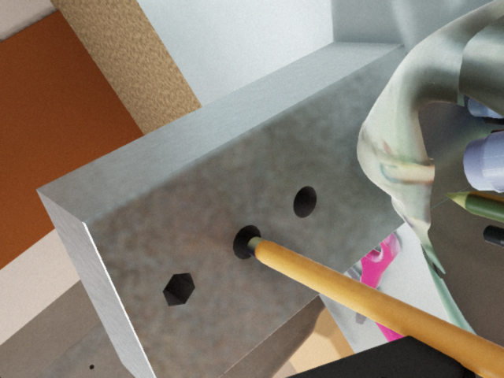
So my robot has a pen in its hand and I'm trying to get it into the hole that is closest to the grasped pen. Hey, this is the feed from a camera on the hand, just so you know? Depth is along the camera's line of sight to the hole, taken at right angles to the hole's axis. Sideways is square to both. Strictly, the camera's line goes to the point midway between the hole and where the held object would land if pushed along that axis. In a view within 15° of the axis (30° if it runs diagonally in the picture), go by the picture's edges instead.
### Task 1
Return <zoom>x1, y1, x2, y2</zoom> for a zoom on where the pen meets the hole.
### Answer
<zoom>200, 200, 310, 310</zoom>
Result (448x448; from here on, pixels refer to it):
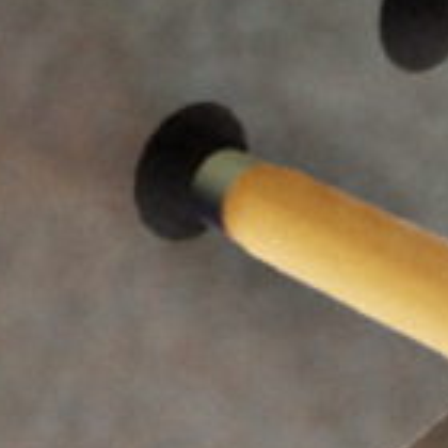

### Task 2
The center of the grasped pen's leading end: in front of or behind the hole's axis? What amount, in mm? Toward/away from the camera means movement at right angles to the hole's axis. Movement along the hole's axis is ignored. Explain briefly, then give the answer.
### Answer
Leading end at (214,183), hole at (191,171)
Gap along the axis ≈ 0.6 mm
Pushed straight in, it lands at (209,181)
Its miss has a component of 19.8 px away from the viewer
Scale that way ≈ 8.64 px/mm
Offset = 19.8 / 8.64 = 2.3 mm
So: Behind, 2.3 mm

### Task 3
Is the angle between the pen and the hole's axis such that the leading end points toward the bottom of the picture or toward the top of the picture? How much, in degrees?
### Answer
0°

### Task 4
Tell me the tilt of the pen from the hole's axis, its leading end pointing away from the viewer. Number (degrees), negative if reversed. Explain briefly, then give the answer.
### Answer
Leading end at (214,183)
20 mm back along its center line: (372,260)
If it were straight, that would be at (381,265)
The difference has a component of 10.6 px toward the viewer
At about 8.63 px/mm, that's 10.6 / 8.63 = 1.2 mm
Its rear end leans asin(1.2 / 20) = 3° that way, so its leading end points away from the viewer
So: 3
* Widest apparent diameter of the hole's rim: 146 px
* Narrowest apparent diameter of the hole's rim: 104 px
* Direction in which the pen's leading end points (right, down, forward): [-0.59, -0.21, 0.78]
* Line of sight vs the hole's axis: 44°
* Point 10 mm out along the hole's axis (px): (271,210)
